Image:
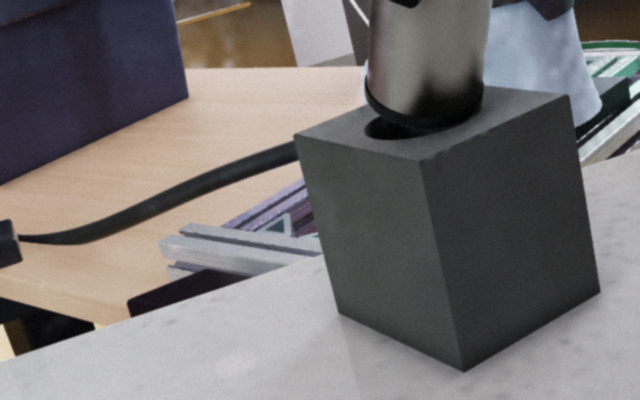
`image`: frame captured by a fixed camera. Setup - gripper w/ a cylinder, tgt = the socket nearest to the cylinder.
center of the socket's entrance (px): (422, 118)
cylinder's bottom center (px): (423, 93)
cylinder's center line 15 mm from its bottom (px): (426, 47)
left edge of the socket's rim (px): (363, 131)
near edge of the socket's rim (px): (425, 135)
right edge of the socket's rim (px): (481, 105)
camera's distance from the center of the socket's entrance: 28.8 cm
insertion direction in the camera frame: [0.23, 0.91, 0.33]
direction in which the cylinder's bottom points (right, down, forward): [0.01, 0.74, 0.67]
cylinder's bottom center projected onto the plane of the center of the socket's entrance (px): (428, 118)
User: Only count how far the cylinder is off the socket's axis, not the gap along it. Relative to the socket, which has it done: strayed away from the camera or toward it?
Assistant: toward
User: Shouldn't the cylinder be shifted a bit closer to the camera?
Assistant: No
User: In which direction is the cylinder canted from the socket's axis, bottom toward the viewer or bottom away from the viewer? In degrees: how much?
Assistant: 22° away
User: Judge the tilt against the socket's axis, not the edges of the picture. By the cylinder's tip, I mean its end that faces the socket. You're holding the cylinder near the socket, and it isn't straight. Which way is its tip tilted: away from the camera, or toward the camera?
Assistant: away
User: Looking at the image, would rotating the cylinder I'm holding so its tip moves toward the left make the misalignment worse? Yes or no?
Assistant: Yes
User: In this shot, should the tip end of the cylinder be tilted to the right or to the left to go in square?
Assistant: It should be tilted to the right.
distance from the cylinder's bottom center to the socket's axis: 2.4 mm
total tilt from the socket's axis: 26°
